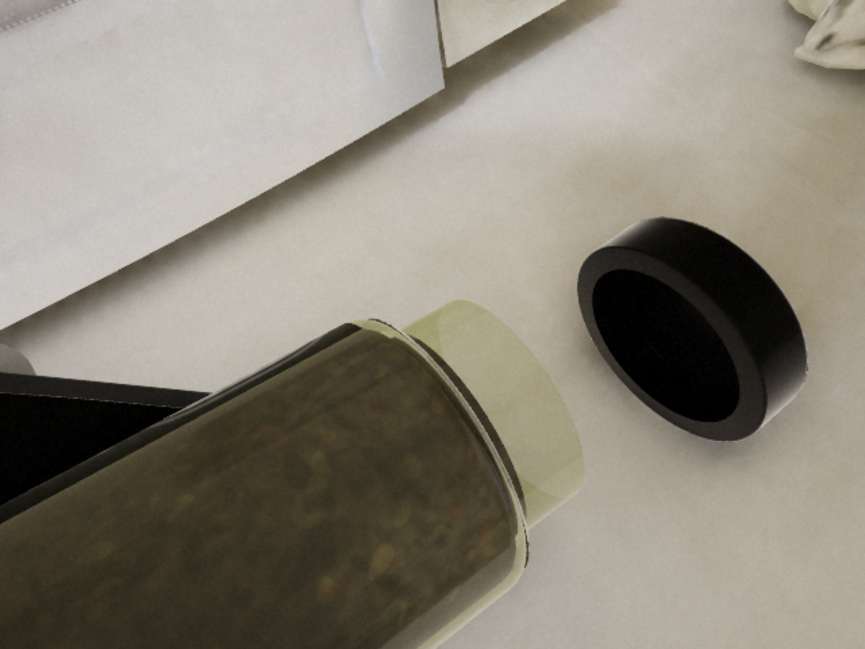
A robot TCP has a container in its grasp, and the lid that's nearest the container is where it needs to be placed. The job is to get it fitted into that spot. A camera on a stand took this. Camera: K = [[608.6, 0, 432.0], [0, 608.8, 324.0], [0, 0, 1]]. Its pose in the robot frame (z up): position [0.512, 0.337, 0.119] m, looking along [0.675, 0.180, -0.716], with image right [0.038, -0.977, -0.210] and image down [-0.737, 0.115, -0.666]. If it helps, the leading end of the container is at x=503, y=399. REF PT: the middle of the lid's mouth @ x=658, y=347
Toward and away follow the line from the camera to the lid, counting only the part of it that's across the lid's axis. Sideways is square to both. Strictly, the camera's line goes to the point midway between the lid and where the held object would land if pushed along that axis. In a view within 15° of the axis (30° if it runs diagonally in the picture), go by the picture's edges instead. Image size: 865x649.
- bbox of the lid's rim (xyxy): [592, 269, 740, 421]
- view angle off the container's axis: 67.7 degrees

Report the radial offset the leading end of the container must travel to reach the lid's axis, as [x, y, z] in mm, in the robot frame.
[0.5, 0.3, -18.9]
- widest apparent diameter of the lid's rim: 190 px
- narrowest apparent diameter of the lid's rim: 95 px
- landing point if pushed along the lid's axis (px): x=666, y=278

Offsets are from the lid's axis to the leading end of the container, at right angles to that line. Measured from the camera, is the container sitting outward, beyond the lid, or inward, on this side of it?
Inward

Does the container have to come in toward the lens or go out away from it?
out

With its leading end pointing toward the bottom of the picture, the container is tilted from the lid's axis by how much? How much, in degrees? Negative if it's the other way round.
3.1

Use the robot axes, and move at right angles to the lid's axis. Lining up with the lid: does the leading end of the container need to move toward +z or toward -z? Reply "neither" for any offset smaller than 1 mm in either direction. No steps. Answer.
-z

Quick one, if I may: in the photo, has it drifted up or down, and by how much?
Up, 8.7 mm

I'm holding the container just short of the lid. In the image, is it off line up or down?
up
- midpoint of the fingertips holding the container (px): x=291, y=573

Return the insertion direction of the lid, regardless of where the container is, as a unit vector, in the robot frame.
[0.60, -0.80, 0.01]

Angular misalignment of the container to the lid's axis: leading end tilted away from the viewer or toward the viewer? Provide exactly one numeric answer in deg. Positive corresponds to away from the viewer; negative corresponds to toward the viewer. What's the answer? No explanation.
6.1
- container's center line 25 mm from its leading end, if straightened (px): x=369, y=499
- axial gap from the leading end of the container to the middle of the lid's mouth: 36.0 mm
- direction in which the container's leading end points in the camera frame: [0.82, -0.46, 0.35]
